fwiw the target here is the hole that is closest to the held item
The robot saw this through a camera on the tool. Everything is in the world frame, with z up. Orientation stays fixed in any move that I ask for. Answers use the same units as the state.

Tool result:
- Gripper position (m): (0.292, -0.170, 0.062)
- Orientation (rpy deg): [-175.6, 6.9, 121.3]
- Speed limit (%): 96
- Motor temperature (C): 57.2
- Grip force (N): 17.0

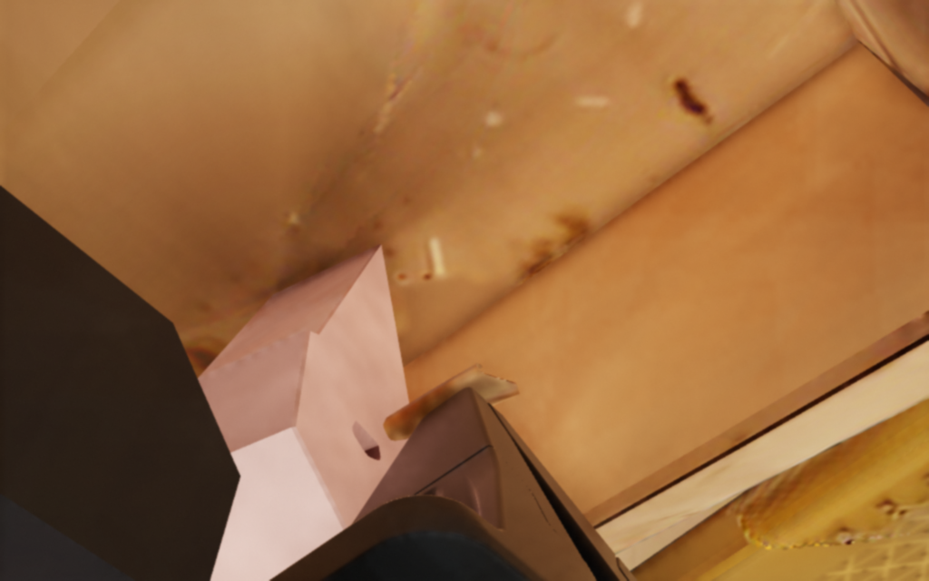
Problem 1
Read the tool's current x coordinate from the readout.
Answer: 0.292 m
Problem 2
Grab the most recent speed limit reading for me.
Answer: 96%
